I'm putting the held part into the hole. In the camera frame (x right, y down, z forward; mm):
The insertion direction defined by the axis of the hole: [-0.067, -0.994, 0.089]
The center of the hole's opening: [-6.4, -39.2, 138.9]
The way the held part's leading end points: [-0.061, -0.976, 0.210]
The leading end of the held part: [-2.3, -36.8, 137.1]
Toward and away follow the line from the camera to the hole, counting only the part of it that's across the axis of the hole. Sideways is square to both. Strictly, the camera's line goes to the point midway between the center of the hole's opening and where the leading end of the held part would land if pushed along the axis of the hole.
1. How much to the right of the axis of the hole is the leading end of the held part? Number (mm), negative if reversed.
3.9
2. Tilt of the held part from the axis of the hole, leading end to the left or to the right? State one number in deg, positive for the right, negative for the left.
0
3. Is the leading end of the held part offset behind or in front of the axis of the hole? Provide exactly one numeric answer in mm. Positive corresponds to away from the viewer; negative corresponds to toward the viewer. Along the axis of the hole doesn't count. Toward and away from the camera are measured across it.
-1.6
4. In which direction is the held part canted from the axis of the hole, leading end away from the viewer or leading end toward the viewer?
Away
